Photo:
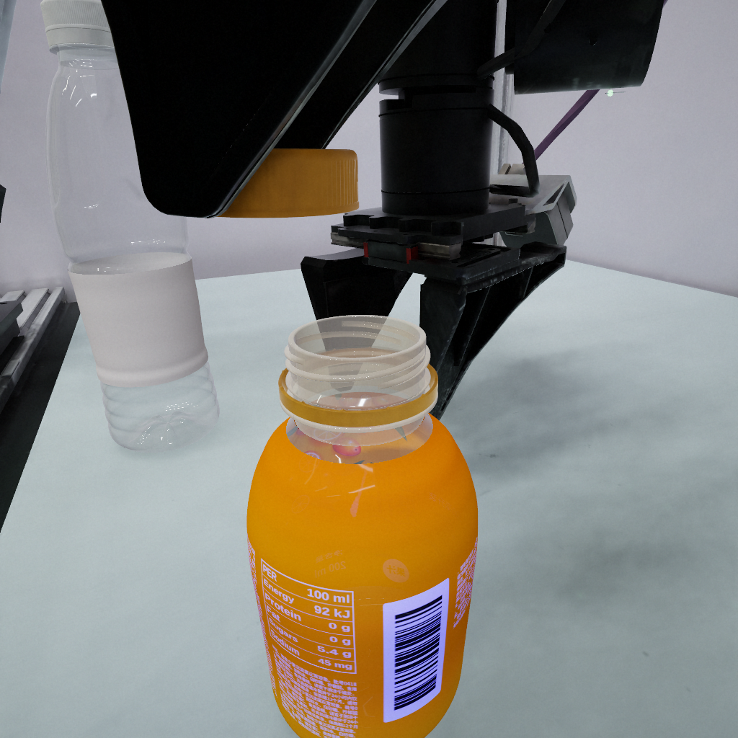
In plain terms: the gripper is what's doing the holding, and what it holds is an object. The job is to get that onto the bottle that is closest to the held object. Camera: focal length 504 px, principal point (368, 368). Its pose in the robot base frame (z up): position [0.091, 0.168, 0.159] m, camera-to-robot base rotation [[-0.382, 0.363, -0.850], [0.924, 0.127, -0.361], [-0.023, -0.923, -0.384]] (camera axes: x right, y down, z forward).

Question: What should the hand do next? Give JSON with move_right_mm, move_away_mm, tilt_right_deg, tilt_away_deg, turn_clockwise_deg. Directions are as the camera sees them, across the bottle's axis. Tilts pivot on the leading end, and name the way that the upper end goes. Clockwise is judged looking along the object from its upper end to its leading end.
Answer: {"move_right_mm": 18.3, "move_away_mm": -3.8, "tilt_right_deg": -2, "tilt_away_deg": 1, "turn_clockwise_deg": 0}

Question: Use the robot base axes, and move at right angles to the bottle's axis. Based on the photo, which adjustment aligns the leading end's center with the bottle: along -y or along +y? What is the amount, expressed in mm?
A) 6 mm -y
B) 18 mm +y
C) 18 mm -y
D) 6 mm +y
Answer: B

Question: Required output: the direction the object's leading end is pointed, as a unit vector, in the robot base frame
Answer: [0.00, -0.03, -1.00]

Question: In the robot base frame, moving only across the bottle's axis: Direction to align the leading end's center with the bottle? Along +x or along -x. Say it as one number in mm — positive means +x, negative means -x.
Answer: -6

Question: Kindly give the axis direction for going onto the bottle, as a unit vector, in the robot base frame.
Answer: [0.00, 0.00, -1.00]
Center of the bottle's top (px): (357, 333)
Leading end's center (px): (270, 207)
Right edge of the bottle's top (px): (425, 330)
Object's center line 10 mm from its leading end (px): (267, 158)
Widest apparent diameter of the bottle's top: 138 px
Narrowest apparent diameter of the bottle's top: 44 px
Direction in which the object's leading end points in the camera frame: [-0.01, 0.92, 0.40]
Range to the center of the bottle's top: 12.2 cm
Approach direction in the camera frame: [0.02, 0.92, 0.38]

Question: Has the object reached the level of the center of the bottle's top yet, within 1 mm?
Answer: No
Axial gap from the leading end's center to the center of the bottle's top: 30 mm
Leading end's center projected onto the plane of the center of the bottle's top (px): (282, 333)
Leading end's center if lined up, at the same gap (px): (353, 205)
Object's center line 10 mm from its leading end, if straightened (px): (265, 158)
